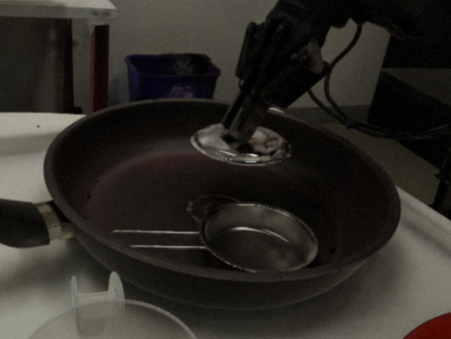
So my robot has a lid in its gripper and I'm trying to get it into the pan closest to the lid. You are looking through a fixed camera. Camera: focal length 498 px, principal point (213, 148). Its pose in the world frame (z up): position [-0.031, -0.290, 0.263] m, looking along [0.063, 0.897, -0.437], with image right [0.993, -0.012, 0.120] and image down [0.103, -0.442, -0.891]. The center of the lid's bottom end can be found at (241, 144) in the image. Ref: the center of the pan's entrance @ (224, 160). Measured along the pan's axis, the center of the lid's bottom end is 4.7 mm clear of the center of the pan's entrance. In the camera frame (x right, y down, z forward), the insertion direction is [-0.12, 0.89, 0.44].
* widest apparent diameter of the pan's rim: 345 px
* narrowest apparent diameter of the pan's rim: 164 px
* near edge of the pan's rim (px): (205, 266)
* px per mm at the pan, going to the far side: 0.5
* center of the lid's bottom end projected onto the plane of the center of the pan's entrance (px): (240, 148)
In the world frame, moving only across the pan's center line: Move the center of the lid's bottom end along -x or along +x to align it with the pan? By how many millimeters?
16.3 mm -x
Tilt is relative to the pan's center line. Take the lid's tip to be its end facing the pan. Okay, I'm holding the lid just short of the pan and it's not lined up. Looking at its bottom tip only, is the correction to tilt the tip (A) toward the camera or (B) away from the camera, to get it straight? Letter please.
B
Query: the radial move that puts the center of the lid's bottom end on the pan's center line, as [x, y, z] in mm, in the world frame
[-16.3, -28.2, 0.0]
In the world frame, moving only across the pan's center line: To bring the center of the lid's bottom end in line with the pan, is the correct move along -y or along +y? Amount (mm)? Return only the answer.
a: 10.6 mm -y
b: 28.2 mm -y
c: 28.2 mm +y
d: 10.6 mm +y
b
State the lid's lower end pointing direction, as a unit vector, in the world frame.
[0.04, -0.07, -1.00]
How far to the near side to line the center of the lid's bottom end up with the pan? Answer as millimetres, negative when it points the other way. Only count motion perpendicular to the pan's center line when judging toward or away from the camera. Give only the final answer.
29.9
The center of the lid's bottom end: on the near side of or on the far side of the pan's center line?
far side
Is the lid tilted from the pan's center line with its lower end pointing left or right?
right
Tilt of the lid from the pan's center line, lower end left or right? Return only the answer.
right
